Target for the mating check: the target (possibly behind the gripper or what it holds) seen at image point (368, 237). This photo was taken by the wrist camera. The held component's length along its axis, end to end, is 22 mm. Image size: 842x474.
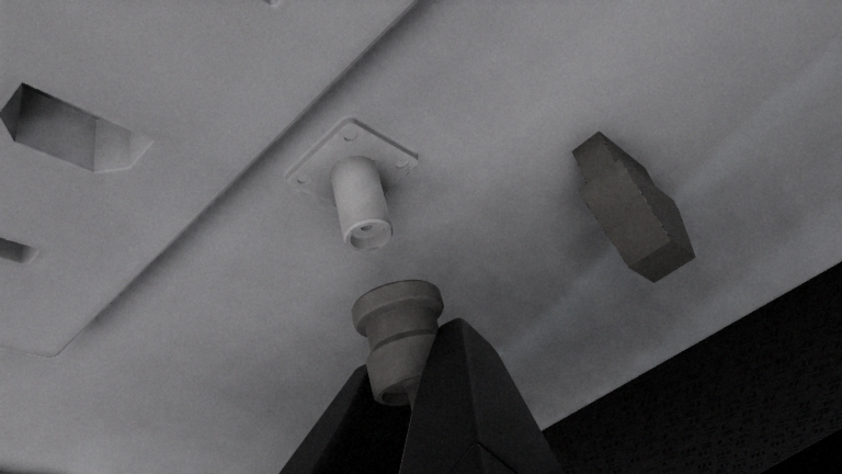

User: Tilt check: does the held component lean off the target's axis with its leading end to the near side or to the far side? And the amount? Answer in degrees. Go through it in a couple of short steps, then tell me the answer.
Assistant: Leading end at [395, 300]
10 mm back along its center line: [409, 358]
If it were straight, that would be at [408, 354]
The difference has a component of 4.4 px to the far side
At about 3.15 px/mm, that's 4.4 / 3.15 = 1.4 mm
Its tail end leans asin(1.4 / 10) = 8° that way, so its leading end points to the near side
So: 8° to the near side
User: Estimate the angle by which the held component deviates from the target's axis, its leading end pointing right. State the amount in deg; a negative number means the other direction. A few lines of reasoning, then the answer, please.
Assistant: Leading end at [395, 300]
10 mm back along its center line: [409, 358]
If it were straight, that would be at [408, 354]
The difference has a component of 0.4 px right
At about 6.56 px/mm, that's 0.4 / 6.56 = 0.1 mm
Its tail end leans asin(0.1 / 10) = 1° that way, so its leading end points left
So: -1
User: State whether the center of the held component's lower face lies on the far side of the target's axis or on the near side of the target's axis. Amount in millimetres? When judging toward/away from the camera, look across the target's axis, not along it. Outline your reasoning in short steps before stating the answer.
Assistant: Leading end at [395, 300], target at [368, 237]
Gap along the axis ≈ 11.4 mm
Pushed straight on, it lands at [381, 245]
Its miss has a component of 10.5 px to the far side
Scale that way ≈ 3.63 px/mm
Offset = 10.5 / 3.63 = 2.9 mm
So: 2.9 mm to the far side
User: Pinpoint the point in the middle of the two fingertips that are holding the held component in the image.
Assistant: [428, 350]
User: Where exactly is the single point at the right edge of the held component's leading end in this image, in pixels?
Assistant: [439, 289]
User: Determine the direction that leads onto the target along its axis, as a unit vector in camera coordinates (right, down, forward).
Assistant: [-0.22, -0.77, 0.60]
